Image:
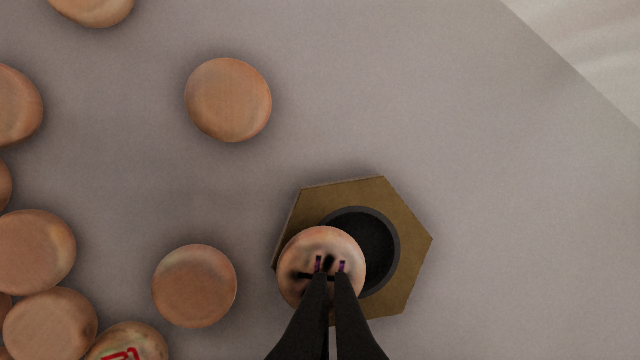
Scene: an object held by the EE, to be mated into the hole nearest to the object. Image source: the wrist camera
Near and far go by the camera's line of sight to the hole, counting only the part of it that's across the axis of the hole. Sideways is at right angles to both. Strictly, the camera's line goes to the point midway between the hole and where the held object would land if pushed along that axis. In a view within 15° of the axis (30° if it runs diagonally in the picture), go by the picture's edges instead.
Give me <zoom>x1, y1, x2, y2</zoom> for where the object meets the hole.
<zoom>170, 90, 440, 360</zoom>
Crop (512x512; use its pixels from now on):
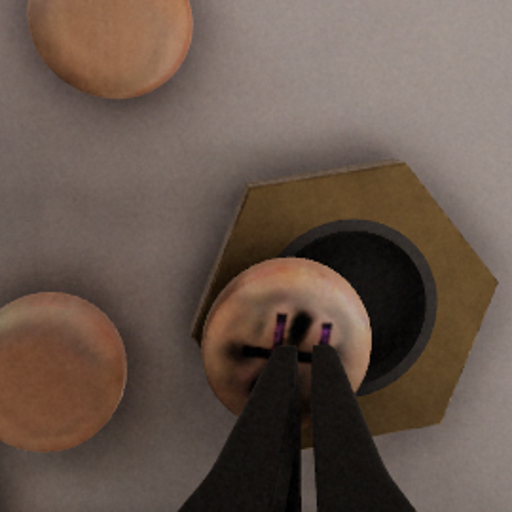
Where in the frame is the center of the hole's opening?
(347, 309)
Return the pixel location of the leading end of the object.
(287, 332)
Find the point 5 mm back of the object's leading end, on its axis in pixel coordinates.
(286, 342)
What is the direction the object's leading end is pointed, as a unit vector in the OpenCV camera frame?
[0.03, -0.14, 0.99]
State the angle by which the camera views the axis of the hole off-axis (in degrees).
18°
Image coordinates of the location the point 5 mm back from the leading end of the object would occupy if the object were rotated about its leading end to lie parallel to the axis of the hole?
(290, 340)
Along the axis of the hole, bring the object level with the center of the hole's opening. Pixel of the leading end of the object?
(283, 321)
